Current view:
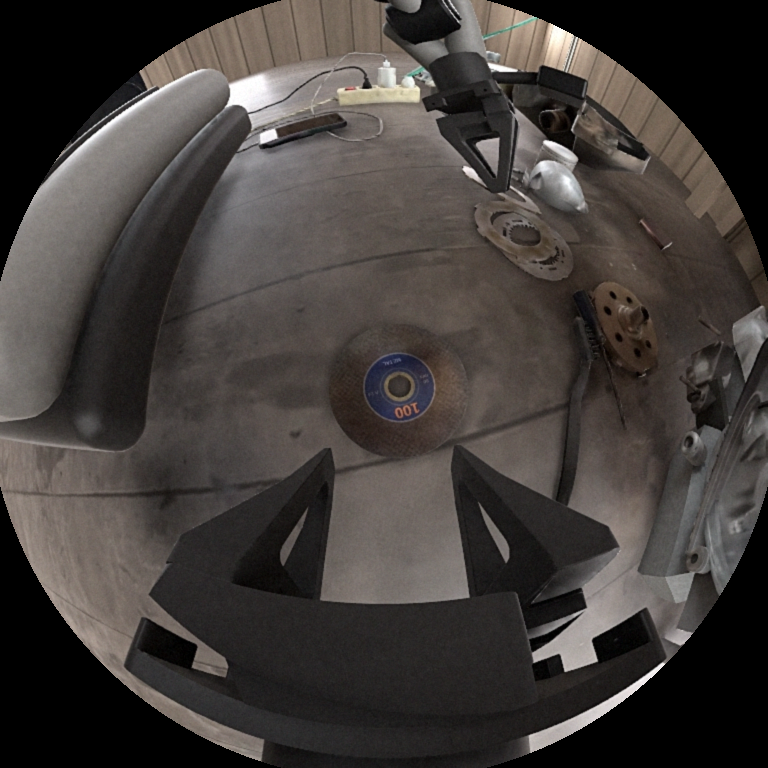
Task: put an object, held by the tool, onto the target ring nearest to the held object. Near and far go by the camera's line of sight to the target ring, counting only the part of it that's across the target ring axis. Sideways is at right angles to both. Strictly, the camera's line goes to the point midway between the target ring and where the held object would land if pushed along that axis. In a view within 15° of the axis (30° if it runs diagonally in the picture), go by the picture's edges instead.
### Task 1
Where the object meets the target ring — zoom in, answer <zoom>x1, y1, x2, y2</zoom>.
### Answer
<zoom>350, 110, 560, 320</zoom>
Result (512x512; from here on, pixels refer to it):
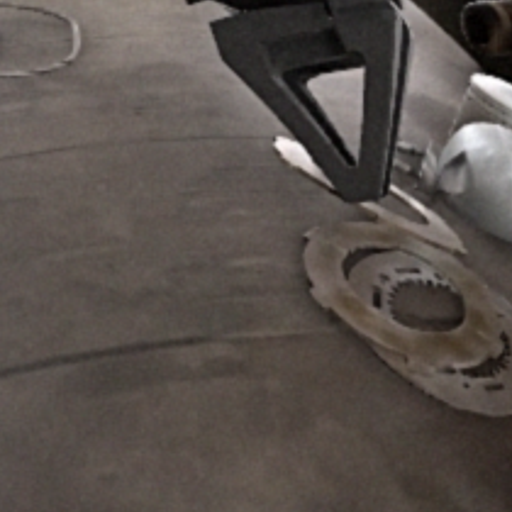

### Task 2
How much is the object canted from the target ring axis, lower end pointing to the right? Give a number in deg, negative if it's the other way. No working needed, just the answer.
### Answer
-7.4

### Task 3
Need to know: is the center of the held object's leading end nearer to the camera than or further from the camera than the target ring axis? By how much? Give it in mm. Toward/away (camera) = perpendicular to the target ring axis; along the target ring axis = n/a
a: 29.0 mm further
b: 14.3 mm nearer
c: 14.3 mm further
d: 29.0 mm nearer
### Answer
a

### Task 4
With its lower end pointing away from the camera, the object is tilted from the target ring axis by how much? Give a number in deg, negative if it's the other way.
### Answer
-18.7

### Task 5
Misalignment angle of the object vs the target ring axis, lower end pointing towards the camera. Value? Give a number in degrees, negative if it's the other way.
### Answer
18.7
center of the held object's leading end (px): (369, 193)
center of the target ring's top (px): (406, 284)
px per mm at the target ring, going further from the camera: 1.2
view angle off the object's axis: 80.0°
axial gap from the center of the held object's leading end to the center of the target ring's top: 21.6 mm
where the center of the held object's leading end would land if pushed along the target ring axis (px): (356, 227)
